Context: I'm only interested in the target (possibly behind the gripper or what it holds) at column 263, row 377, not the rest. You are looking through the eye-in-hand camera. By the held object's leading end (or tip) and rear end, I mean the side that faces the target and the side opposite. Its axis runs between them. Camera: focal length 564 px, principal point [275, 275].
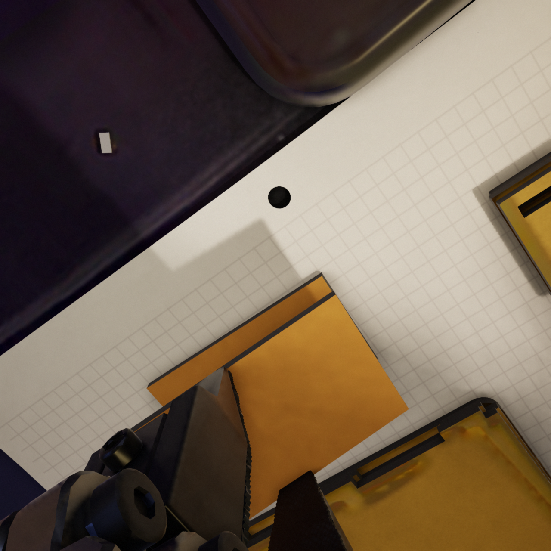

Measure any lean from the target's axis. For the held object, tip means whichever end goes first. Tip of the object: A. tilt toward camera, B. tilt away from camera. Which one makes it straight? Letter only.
A

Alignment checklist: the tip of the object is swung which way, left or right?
left

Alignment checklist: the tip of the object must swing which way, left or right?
right

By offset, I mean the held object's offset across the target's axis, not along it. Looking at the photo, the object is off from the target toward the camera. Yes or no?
Yes

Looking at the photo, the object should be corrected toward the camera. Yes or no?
No
